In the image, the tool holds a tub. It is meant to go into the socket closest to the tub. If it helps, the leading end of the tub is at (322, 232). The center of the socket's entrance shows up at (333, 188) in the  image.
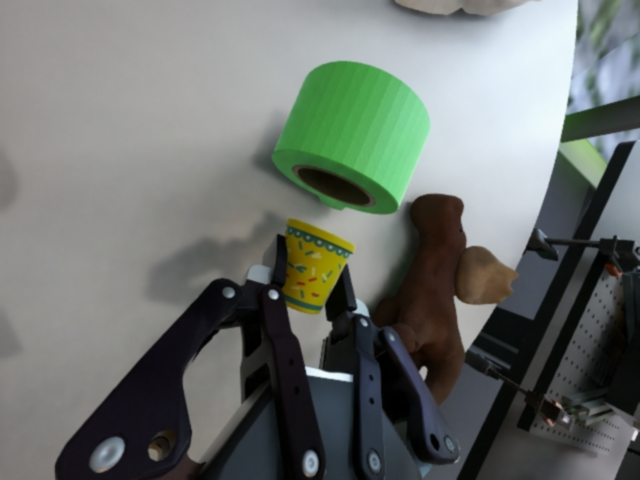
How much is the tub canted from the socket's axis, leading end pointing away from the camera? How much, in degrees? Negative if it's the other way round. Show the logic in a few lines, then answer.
If it were straight, the tub would be seen about 86° from end-on
It's seen about 86° from end-on
Its back end leans 86 - 86 = 0°
Final answer: 0
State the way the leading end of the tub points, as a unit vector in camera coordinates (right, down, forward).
[0.39, -0.92, 0.04]
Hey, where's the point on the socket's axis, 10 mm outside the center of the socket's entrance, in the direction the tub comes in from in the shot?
(327, 202)
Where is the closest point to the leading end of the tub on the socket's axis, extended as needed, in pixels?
(315, 229)
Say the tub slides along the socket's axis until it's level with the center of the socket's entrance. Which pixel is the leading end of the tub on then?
(339, 192)
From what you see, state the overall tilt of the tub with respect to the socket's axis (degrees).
1 deg
